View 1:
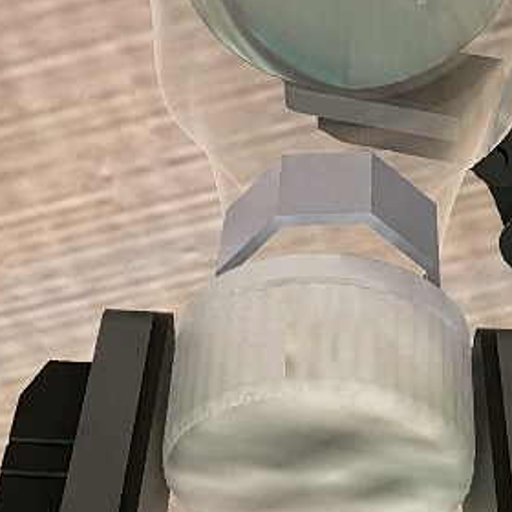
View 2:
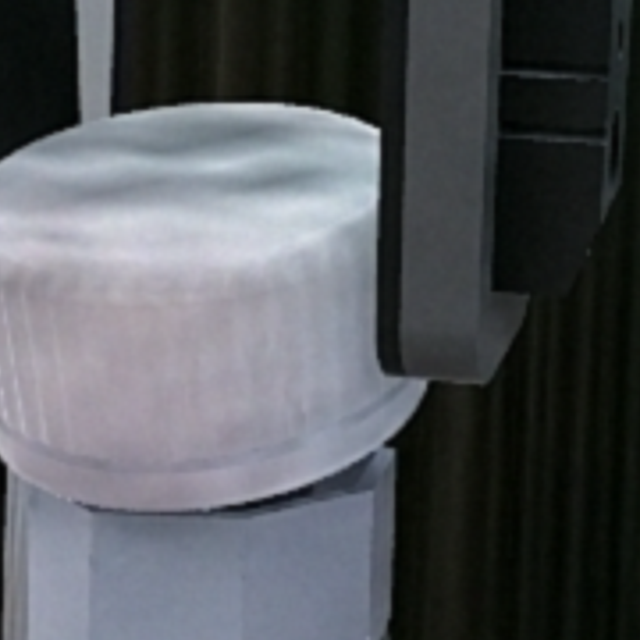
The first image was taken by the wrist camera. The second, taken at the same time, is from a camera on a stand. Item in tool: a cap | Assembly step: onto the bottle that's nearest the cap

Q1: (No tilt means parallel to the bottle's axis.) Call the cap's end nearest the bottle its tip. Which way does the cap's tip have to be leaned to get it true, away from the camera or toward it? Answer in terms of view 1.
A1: Away
